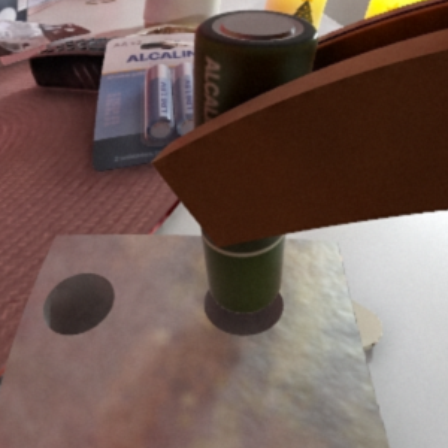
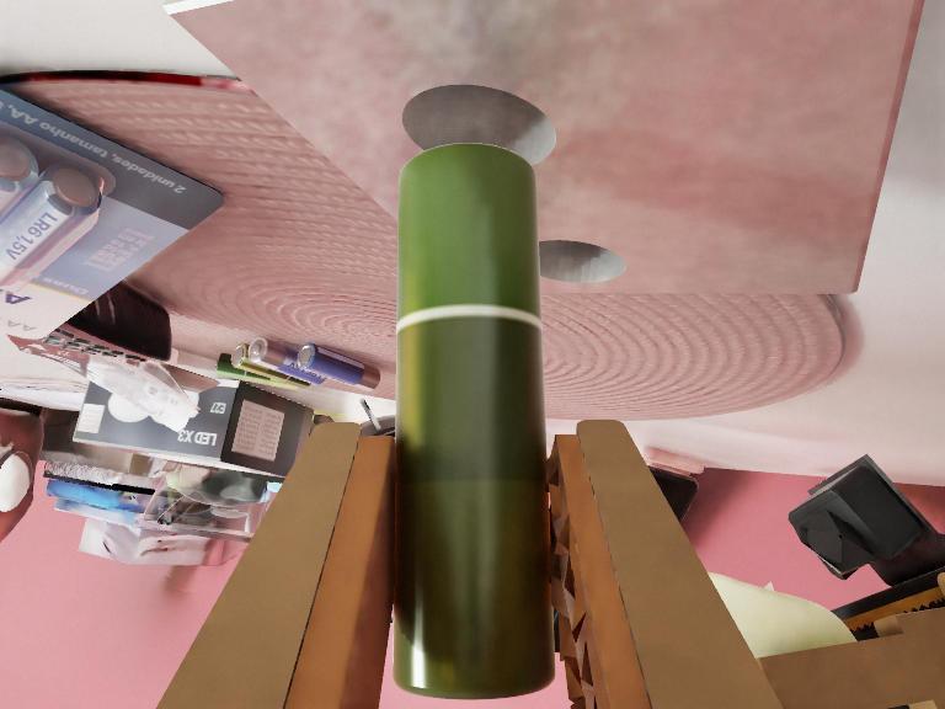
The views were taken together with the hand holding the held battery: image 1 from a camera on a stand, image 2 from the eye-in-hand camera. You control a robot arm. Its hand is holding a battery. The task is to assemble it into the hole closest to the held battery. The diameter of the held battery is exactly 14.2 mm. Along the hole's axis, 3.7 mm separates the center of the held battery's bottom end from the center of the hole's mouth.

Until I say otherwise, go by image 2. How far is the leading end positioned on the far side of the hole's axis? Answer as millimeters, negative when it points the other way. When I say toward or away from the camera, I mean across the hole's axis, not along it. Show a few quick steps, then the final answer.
Image 2: leading end at x=467, y=163, hole at x=478, y=132
Image 1: leading end at x=245, y=287, hole at x=243, y=303
Let g be the gap along the axis, d the offset away from image 2's camera, and s the offset to the right in image 2
s ≈ -0.7 mm
In image 2 it looks 3.2 mm out along the axis: 0.86 g + 0.51 d = 3.2
In image 1 it looks 0.2 mm across the axis (right is positive): -0.9 d - 0.44 s = 0.2
Solving: g = 3.6 mm, d = 0.1 mm
Final answer: 0.1
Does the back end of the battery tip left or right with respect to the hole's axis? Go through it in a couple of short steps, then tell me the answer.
Leading end at x=467, y=163
50 mm back along its center line: x=474, y=683
If it were straight, that would be at x=380, y=676
The difference has a component of 93.3 px right
At about 11.43 px/mm, that's 93.3 / 11.43 = 8.2 mm
Its back end leans asin(8.2 / 50) = 9° that way, so its leading end points left
Final answer: Right
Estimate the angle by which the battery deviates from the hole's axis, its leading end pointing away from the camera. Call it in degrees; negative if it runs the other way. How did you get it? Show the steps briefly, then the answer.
If it were straight, the battery would be seen about 62° from end-on
It's seen about 61° from end-on
Its back end leans 62 - 61 = 1° towards the camera, so its leading end points away from the camera
Final answer: 1
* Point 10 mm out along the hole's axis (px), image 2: x=464, y=219
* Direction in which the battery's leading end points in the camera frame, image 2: [-0.01, -0.97, 0.24]
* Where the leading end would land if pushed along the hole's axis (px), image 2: x=472, y=132
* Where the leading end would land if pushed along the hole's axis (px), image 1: x=244, y=300
